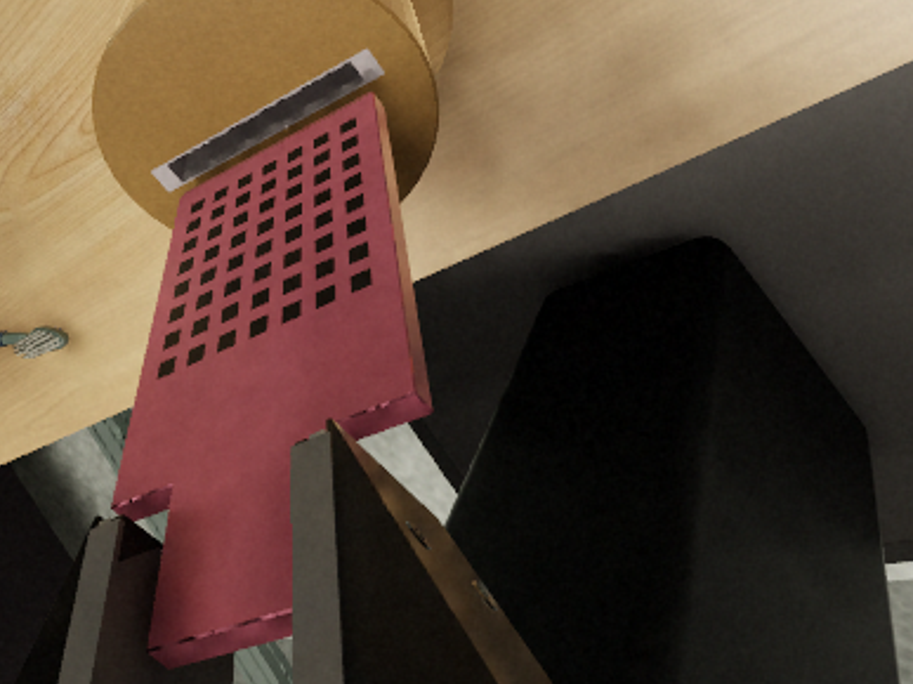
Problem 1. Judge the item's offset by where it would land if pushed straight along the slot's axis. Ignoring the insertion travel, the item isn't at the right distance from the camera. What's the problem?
It's too close to the camera.

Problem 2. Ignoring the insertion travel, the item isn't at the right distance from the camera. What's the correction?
Move it farther from the camera.

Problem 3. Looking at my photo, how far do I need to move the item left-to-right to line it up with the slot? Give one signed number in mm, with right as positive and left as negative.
-4.3 mm

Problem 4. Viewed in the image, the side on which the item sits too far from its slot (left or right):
Right
